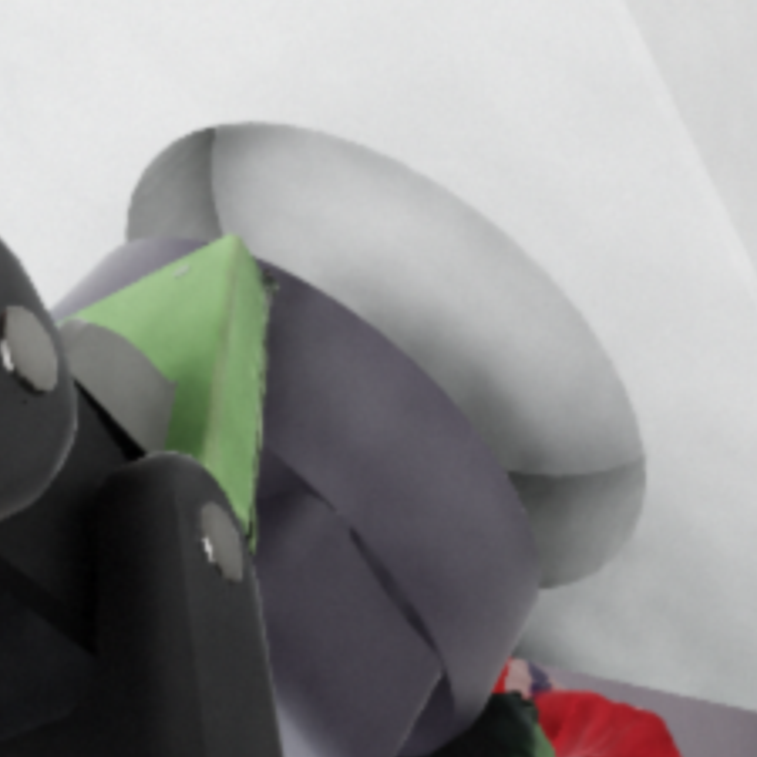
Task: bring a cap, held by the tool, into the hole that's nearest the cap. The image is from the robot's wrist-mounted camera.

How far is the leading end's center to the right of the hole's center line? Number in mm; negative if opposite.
-0.2
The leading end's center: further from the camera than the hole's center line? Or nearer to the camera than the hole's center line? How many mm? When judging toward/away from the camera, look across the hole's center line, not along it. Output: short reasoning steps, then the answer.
Leading end at [289, 444], hole at [350, 368]
Gap along the axis ≈ 3.1 mm
Pushed straight in, it lands at [303, 426]
Its miss has a component of 73.9 px further from the camera
Scale that way ≈ 4.79 px/mm
Offset = 73.9 / 4.79 = 15.4 mm
Answer: 15.4 mm further
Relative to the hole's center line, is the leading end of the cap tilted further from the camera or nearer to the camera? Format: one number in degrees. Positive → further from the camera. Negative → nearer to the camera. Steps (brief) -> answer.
Leading end at [289, 444]
10 mm back along its center line: [240, 509]
If it were straight, that would be at [241, 507]
The difference has a component of 2.3 px further from the camera
At about 4.1 px/mm, that's 2.3 / 4.1 = 0.6 mm
Its rear end leans asin(0.6 / 10) = 3° that way, so its leading end points nearer to the camera
Answer: -3
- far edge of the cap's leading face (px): [227, 526]
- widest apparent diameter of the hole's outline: 610 px
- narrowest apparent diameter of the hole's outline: 342 px
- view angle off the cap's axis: 63°
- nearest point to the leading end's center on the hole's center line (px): [335, 387]
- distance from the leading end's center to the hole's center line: 15.4 mm
